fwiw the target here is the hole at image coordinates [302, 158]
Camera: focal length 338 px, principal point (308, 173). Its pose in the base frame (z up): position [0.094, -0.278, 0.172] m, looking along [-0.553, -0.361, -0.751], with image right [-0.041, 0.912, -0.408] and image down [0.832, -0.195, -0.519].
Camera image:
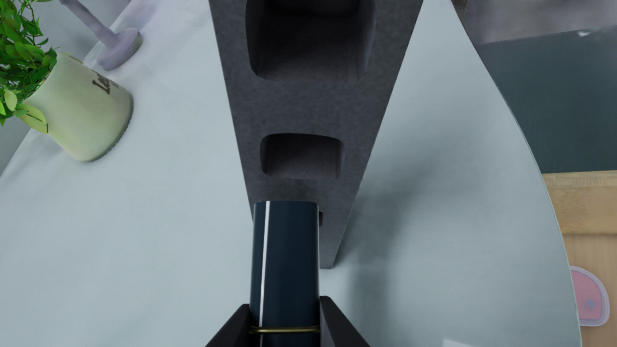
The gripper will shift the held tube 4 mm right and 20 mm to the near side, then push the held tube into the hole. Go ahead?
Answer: No. Swing the held tube's rear end 4° left and 14° to the near side, pivoting on its leading end. Then make that move, and push it straight in.
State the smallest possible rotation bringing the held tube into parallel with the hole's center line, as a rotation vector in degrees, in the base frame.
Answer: [0, -14, 4]
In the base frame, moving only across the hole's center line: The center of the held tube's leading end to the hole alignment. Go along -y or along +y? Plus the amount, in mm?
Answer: 13 mm +y
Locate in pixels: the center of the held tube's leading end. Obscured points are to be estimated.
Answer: (286, 206)
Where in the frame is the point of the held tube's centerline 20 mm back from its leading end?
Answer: (285, 268)
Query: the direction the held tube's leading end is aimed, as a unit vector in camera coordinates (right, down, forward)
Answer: [0.00, -0.95, 0.33]
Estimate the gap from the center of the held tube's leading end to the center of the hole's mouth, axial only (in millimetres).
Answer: 6
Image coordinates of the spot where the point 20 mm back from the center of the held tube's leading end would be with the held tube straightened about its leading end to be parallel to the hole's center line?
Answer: (281, 265)
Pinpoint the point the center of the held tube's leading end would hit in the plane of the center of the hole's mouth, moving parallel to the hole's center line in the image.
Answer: (287, 190)
